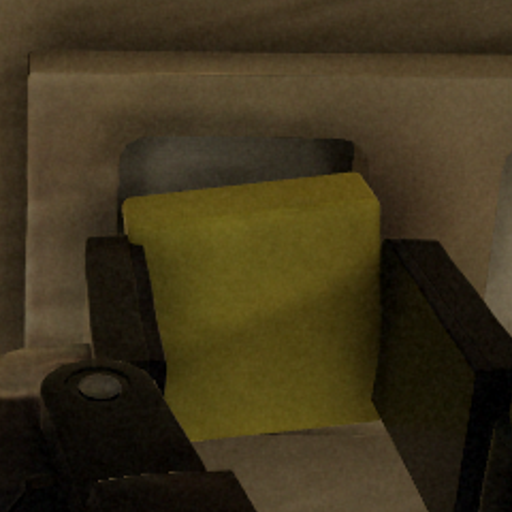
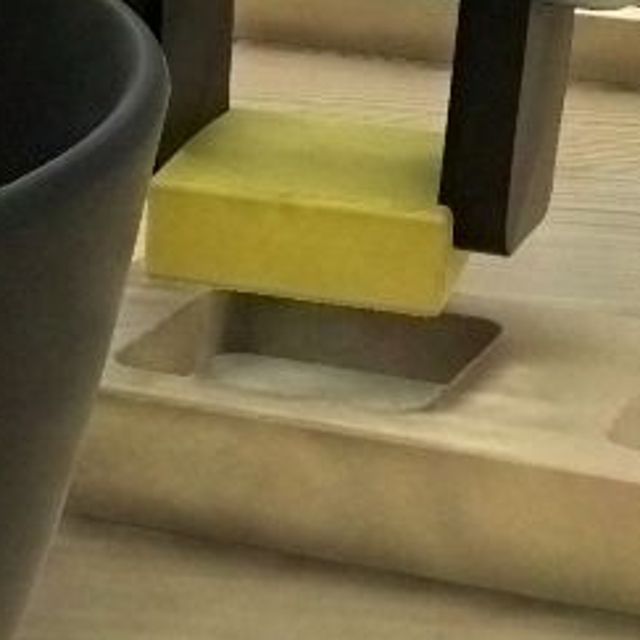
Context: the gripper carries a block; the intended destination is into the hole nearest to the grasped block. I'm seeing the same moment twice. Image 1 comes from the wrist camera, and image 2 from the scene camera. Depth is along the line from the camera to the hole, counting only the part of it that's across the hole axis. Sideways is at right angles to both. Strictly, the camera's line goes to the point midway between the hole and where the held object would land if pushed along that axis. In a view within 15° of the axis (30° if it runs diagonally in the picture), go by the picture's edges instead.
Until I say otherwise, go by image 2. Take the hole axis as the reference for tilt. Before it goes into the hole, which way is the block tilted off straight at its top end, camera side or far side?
Camera side

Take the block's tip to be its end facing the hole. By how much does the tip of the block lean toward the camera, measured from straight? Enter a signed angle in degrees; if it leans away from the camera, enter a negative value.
-3°

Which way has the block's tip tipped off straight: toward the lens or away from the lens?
Away from the lens, by 3°.
